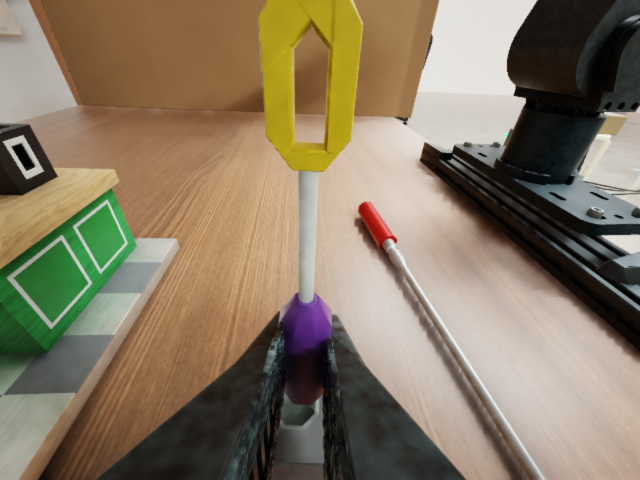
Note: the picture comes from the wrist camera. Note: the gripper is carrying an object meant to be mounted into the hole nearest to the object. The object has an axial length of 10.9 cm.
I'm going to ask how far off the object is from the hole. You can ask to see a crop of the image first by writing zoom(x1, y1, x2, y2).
zoom(210, 290, 390, 470)
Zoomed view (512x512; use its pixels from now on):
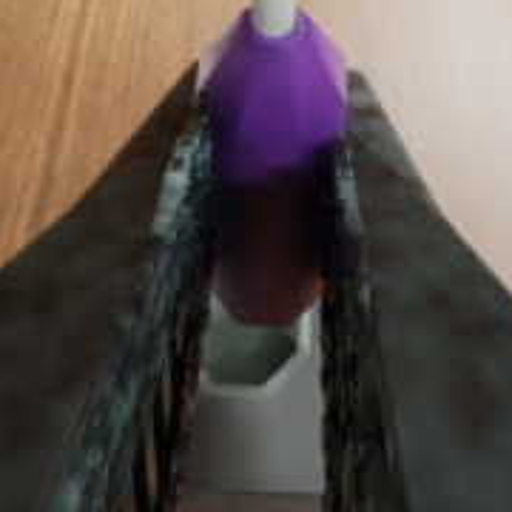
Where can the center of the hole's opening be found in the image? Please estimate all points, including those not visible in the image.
(244,320)
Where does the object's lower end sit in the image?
(268,271)
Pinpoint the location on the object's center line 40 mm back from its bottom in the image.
(272,63)
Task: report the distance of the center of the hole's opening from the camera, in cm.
12.9 cm
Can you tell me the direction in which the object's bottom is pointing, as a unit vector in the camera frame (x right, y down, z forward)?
[-0.04, 0.83, 0.56]
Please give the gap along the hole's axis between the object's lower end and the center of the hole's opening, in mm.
17.9 mm
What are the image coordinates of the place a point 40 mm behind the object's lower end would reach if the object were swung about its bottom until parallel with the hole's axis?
(273,70)
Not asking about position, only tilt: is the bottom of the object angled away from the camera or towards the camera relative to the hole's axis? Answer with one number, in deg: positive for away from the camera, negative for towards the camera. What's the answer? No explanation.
-1
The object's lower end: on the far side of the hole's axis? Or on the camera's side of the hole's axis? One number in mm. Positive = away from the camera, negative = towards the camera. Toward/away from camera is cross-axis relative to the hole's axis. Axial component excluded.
-1.9
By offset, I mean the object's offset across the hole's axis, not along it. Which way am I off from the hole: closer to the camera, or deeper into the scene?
Closer to the camera.
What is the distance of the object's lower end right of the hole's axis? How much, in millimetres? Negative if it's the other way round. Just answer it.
3.2
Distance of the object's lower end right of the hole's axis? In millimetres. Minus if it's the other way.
3.2
